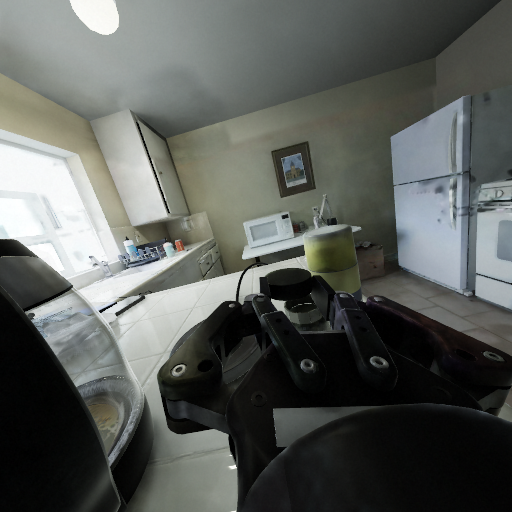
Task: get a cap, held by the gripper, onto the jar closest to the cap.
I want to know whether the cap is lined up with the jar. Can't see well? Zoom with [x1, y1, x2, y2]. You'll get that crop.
[260, 260, 360, 360]
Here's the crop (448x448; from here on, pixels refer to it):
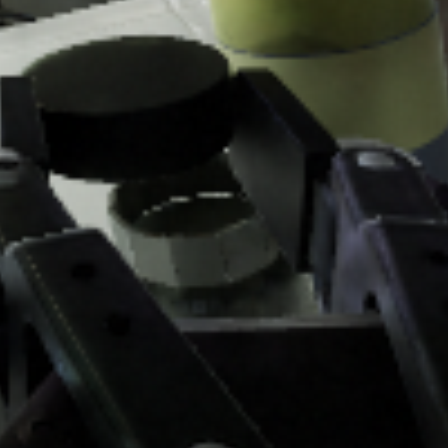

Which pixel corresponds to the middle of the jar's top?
(192, 190)

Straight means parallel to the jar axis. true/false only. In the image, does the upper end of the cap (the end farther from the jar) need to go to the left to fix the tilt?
true

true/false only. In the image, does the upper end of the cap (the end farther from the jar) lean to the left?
false

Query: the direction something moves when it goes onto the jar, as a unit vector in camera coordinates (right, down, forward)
[0.25, 0.94, 0.22]

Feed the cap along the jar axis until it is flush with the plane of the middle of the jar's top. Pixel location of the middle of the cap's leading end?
(147, 217)

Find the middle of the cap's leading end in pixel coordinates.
(127, 133)

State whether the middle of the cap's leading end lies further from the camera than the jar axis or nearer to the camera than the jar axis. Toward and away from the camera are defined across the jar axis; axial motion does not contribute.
nearer

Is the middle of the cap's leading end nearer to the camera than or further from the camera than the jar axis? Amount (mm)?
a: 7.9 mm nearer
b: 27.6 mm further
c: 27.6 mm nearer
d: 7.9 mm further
a

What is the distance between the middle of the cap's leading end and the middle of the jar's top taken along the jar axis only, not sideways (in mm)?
20.1 mm

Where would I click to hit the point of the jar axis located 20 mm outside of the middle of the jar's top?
(174, 108)

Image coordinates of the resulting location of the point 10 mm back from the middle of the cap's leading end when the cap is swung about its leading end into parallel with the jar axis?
(117, 89)

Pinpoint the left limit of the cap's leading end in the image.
(23, 144)

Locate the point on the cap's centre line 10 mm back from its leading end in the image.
(121, 89)

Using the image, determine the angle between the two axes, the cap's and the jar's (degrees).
4.9°

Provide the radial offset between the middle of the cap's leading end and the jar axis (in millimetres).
13.4 mm
